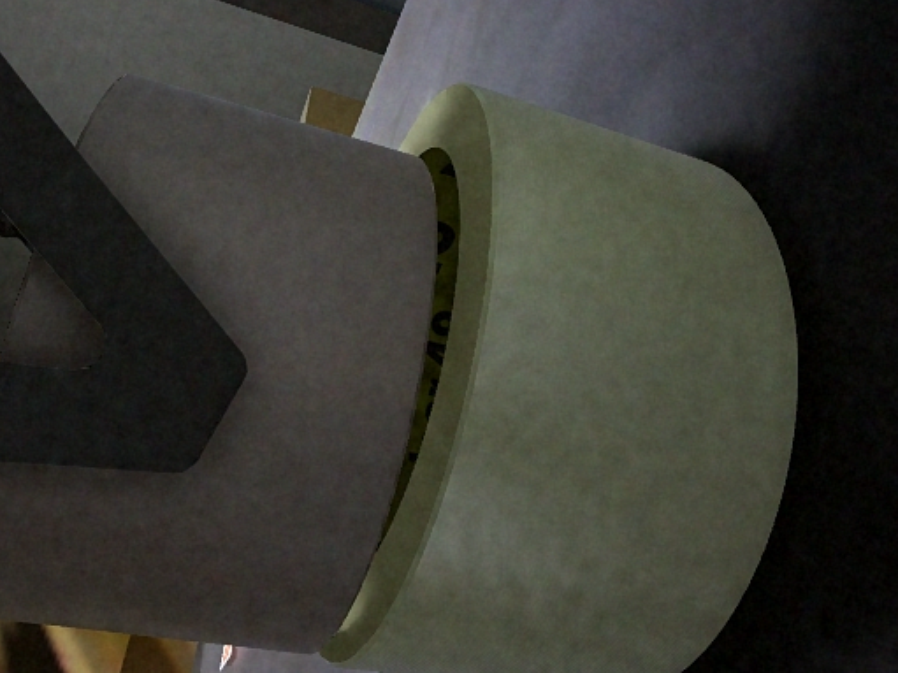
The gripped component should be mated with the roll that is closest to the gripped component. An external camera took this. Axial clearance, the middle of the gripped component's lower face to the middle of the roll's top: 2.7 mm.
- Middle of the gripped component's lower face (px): x=354, y=388
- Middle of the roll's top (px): x=377, y=353
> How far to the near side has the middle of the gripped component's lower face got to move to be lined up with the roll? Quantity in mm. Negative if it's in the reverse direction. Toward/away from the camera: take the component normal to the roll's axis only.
0.0
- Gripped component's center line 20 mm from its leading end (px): x=241, y=365
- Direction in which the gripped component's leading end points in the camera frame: [0.93, 0.24, 0.27]
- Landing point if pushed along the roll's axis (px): x=369, y=391
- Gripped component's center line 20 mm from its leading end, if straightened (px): x=241, y=365
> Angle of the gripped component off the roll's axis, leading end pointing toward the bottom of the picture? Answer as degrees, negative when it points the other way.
0
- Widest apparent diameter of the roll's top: 598 px
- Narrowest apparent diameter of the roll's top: 144 px
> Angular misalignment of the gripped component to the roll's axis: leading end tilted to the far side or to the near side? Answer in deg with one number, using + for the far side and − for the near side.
-1
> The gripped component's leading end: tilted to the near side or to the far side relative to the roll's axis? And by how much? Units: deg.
1 deg to the near side
